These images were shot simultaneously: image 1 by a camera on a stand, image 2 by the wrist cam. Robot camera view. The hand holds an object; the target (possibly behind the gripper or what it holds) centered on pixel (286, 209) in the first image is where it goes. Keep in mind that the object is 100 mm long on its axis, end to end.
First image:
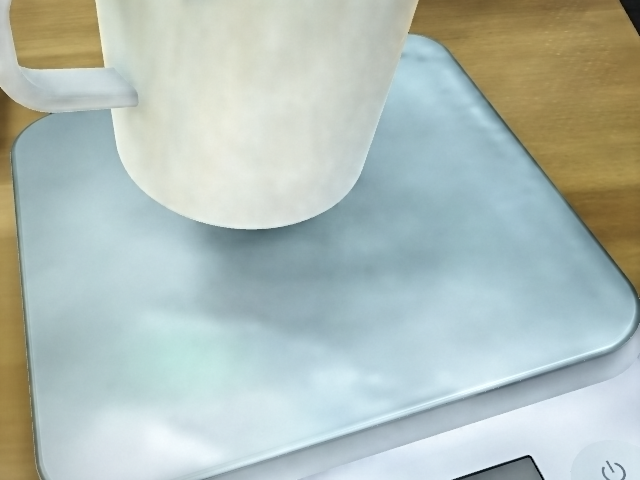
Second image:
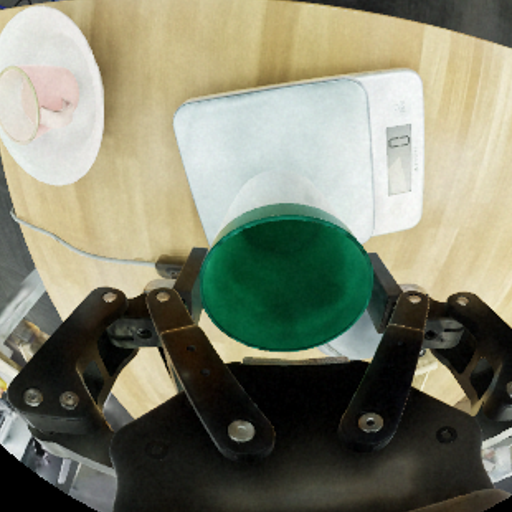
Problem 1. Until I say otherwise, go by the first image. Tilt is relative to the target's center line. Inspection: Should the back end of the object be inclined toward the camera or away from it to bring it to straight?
The back end should be inclined 4° away from the camera.
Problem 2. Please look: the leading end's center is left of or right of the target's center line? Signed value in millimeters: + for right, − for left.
-9
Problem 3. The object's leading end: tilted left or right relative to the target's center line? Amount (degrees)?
left, 11°
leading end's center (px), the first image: [242, 142]
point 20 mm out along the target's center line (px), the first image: [279, 155]
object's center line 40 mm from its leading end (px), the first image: [254, 9]
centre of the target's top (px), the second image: [279, 184]
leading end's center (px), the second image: [278, 212]
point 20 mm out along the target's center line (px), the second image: [278, 197]
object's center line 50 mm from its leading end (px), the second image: [282, 243]
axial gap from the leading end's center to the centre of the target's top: 26 mm
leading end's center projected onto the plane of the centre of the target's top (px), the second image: [279, 194]
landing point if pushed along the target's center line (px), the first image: [254, 214]
